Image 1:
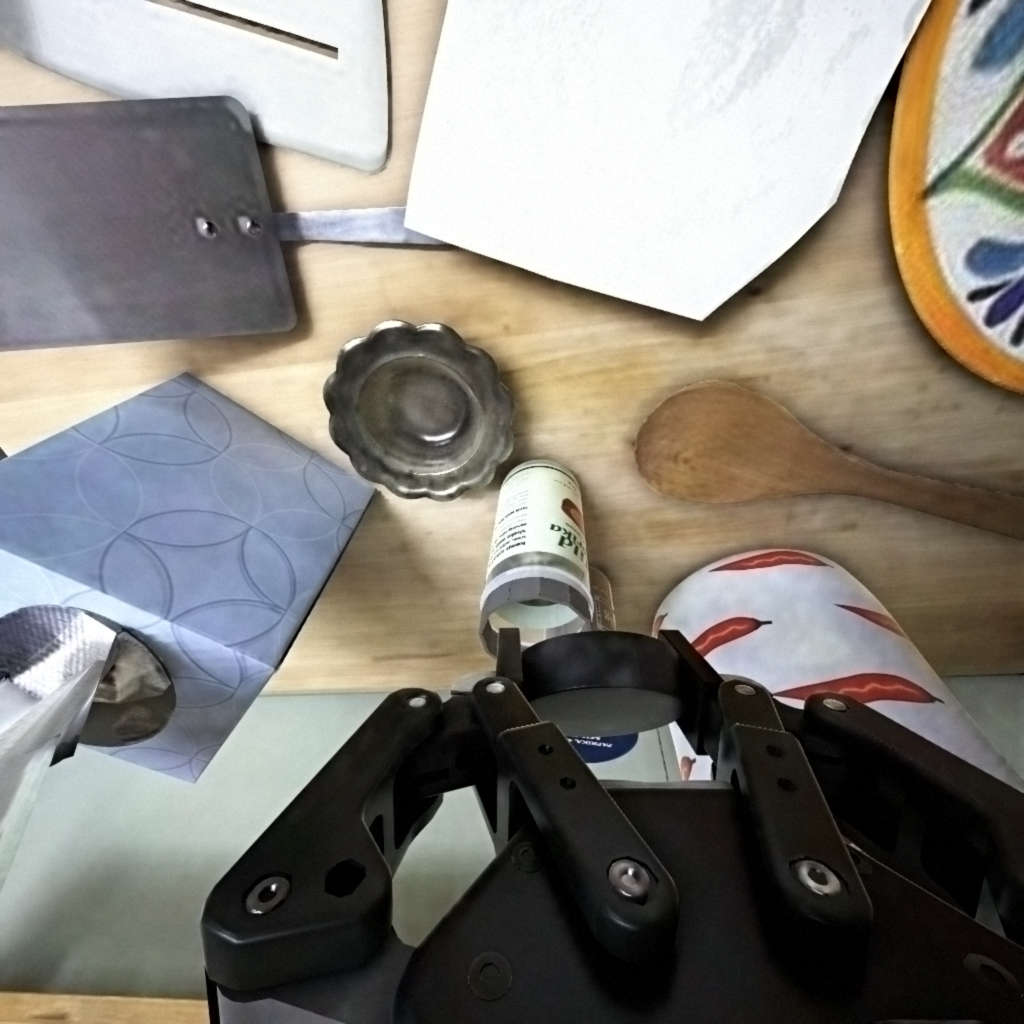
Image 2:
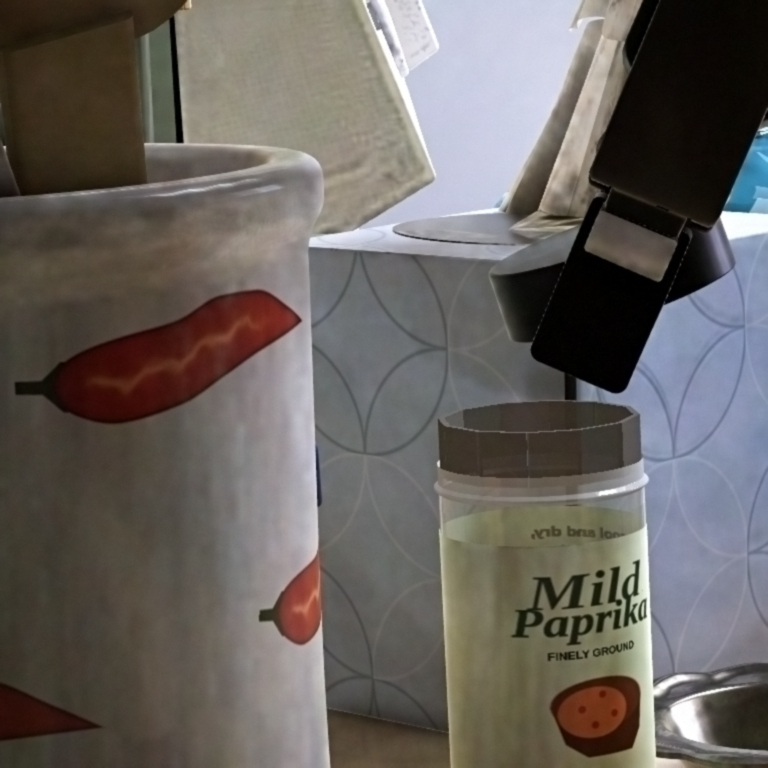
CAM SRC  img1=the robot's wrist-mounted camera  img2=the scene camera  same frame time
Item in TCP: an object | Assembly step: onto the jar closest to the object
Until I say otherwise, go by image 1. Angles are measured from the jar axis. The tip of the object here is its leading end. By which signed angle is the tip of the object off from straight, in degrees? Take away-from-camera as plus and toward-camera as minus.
-16.7°

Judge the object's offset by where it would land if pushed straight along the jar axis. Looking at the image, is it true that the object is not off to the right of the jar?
No

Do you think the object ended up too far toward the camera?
Yes

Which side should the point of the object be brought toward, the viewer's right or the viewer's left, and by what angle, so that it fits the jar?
The viewer's right, 2.0°

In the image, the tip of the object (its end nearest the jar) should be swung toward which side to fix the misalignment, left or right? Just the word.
right
